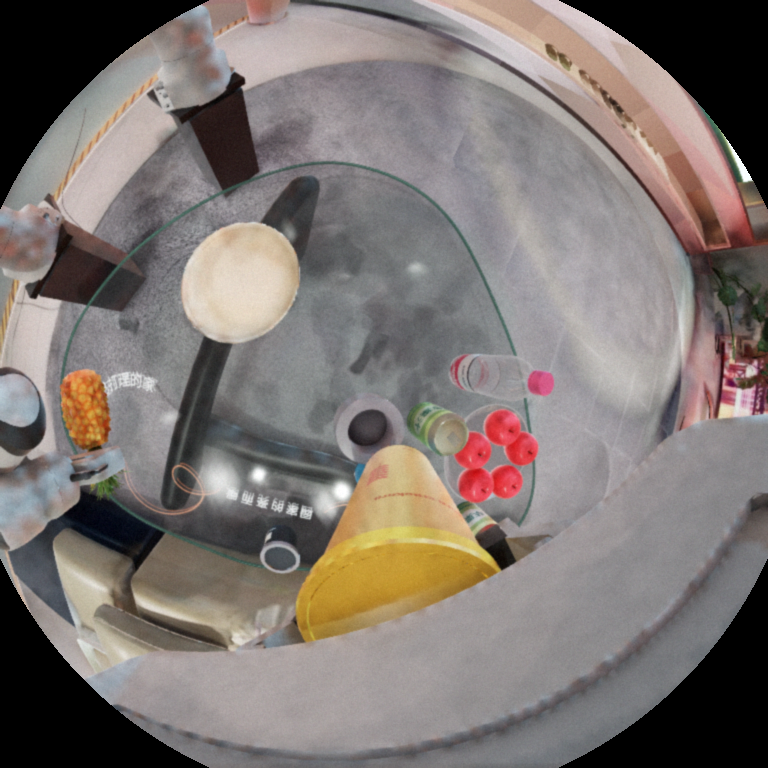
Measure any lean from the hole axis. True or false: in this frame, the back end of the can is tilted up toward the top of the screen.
True
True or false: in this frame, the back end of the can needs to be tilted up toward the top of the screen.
False
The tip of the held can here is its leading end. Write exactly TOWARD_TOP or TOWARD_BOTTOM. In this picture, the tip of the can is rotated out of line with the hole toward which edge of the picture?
TOWARD_BOTTOM
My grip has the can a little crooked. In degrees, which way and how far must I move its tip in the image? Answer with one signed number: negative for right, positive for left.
16°
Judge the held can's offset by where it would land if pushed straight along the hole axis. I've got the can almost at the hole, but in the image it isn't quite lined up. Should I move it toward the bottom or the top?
bottom
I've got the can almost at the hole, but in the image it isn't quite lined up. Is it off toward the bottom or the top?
top
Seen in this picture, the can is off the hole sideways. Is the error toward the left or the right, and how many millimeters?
Toward the left, 11 mm
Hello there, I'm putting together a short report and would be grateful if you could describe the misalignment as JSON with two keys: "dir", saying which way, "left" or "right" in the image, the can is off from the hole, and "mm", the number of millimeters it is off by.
{"dir": "left", "mm": 11}
